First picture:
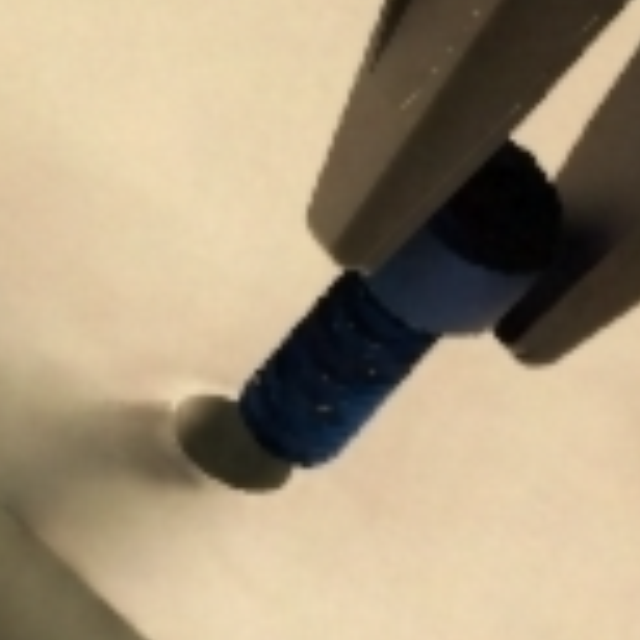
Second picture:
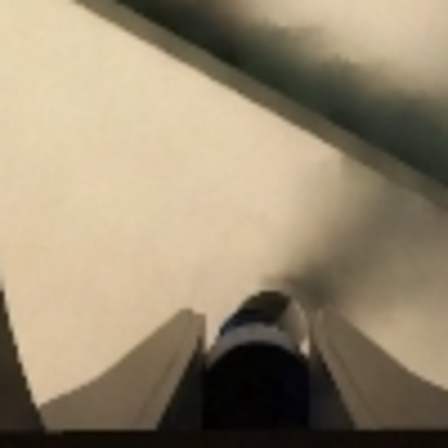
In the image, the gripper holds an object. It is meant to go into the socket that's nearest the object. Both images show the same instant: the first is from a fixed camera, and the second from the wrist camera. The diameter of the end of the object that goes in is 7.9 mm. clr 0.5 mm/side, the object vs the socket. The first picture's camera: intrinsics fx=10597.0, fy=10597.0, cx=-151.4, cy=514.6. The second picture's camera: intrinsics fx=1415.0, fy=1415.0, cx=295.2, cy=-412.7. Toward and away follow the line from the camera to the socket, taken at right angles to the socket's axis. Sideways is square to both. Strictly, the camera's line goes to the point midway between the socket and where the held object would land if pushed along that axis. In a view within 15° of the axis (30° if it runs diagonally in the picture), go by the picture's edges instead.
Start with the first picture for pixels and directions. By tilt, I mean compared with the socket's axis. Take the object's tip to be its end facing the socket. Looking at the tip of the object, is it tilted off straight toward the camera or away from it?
Away
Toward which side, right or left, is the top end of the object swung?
right
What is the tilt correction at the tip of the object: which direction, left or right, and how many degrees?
Right, 5°
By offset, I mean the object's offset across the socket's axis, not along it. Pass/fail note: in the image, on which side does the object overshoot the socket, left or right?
Right
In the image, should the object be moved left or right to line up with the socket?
Left
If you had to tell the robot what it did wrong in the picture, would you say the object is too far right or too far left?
I'd say it's too far right.
